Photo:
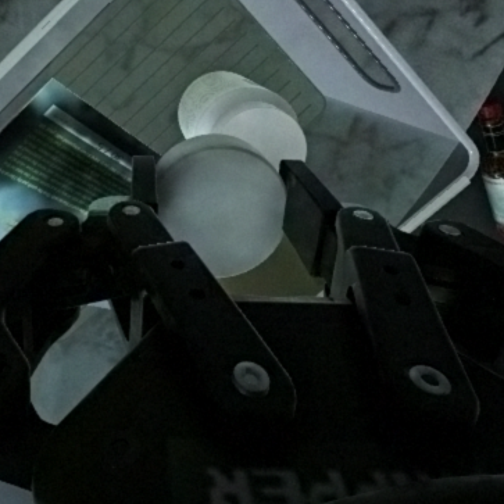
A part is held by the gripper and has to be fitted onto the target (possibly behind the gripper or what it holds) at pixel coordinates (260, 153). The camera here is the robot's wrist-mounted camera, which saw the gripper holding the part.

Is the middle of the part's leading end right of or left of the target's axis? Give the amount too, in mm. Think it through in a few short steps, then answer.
Leading end at (211, 196), target at (260, 153)
Gap along the axis ≈ 37.7 mm
Pushed straight on, it lands at (195, 165)
Its miss has a component of 64.4 px left
Scale that way ≈ 2.29 px/mm
Offset = 64.4 / 2.29 = 28.1 mm
Answer: left, 28.1 mm
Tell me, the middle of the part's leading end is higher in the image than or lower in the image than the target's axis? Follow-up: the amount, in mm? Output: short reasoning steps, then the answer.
Leading end at (211, 196), target at (260, 153)
Gap along the axis ≈ 37.7 mm
Pushed straight on, it lands at (195, 165)
Its miss has a component of 11.5 px down in the image
Scale that way ≈ 2.21 px/mm
Offset = 11.5 / 2.21 = 5.2 mm
Answer: lower, 5.2 mm
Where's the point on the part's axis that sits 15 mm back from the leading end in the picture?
(218, 214)
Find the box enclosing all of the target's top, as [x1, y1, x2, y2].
[213, 107, 307, 197]
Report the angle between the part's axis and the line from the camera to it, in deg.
24°
